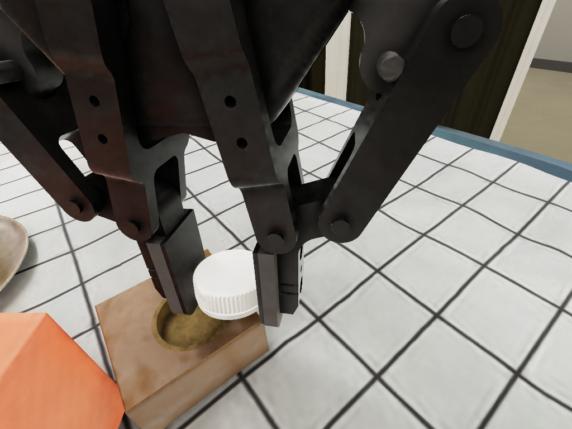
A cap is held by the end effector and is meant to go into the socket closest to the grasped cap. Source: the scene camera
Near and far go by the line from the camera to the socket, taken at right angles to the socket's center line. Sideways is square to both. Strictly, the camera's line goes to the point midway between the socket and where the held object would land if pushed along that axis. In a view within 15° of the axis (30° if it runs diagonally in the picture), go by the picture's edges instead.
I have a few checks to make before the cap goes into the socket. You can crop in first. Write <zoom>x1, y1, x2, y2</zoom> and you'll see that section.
<zoom>100, 109, 420, 429</zoom>
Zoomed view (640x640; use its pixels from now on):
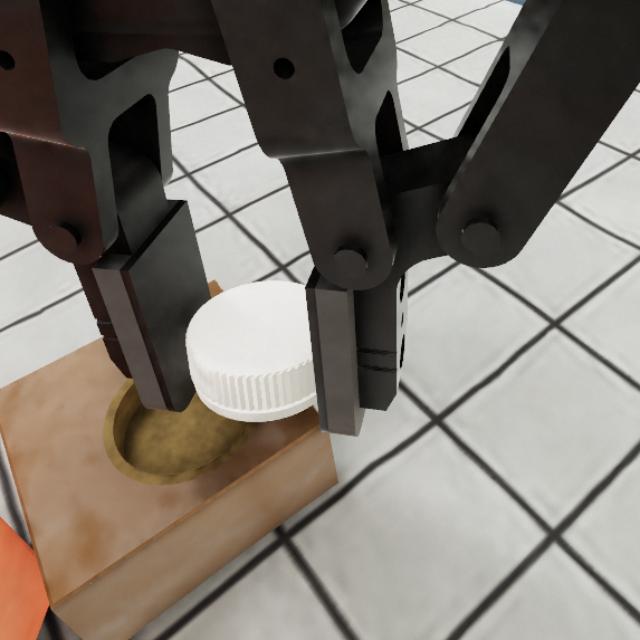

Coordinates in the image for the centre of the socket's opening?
(184, 407)

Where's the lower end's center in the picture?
(268, 367)

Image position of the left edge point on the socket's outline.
(113, 438)

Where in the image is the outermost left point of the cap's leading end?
(195, 390)

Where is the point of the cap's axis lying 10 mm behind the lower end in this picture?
(263, 328)

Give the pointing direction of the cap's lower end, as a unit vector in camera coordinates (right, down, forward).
[0.02, 0.89, 0.46]

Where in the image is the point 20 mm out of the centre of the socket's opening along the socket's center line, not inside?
(159, 351)

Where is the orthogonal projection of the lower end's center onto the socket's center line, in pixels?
(166, 367)

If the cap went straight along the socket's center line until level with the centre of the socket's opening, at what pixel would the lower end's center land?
(279, 409)

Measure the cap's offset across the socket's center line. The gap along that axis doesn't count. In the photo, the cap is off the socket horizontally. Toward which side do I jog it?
The left side

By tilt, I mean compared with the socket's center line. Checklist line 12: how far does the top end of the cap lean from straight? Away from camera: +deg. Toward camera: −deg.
9.2°

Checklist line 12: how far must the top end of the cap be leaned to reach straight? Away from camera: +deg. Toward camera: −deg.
-9.2°

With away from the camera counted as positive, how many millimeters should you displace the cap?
10 mm

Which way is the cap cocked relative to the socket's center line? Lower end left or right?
left
